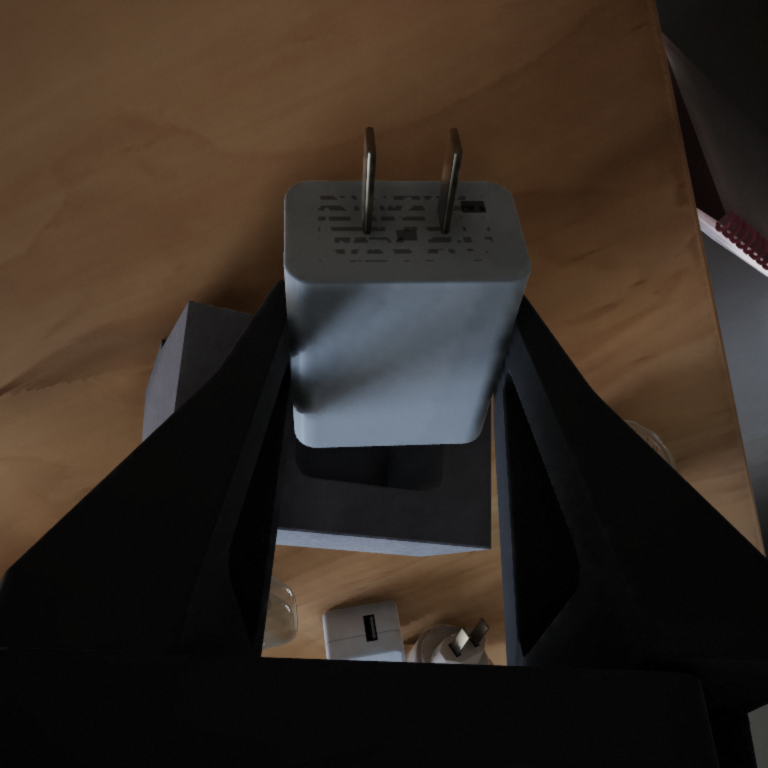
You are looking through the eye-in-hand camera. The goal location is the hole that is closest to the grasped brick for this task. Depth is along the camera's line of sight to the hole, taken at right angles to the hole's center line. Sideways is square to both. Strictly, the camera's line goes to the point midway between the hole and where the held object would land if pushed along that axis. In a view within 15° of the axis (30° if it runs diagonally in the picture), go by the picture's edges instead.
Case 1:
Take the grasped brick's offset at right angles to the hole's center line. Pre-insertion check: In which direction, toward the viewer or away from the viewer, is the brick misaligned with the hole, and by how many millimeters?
Toward the viewer, 7 mm
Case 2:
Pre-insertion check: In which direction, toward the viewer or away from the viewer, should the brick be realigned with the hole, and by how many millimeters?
Away from the viewer, 7 mm
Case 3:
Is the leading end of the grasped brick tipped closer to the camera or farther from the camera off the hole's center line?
farther
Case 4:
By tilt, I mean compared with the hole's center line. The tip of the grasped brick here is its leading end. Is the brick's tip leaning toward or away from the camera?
It's leaning away from the camera.
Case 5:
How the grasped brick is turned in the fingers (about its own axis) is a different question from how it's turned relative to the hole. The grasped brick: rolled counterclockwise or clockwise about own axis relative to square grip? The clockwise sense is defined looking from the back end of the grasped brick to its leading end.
counterclockwise
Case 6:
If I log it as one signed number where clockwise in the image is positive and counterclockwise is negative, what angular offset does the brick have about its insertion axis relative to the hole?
-1.7°
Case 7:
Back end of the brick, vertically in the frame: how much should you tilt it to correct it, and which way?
28.4°, down
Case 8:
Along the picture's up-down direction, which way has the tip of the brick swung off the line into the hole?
Downward
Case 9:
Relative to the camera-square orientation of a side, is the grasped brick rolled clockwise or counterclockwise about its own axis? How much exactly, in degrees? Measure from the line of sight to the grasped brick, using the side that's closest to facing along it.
9.4 deg counterclockwise
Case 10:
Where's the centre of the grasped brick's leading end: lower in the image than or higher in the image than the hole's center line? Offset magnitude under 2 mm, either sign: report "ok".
higher
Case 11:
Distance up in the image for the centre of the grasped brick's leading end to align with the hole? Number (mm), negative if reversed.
-6
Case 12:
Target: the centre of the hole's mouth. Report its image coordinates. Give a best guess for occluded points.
(373, 434)
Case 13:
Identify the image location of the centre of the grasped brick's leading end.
(386, 399)
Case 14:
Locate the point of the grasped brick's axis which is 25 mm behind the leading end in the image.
(394, 321)
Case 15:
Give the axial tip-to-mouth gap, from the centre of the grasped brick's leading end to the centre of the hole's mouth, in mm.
26
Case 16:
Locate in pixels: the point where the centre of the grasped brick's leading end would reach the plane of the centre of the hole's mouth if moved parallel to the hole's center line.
(340, 423)
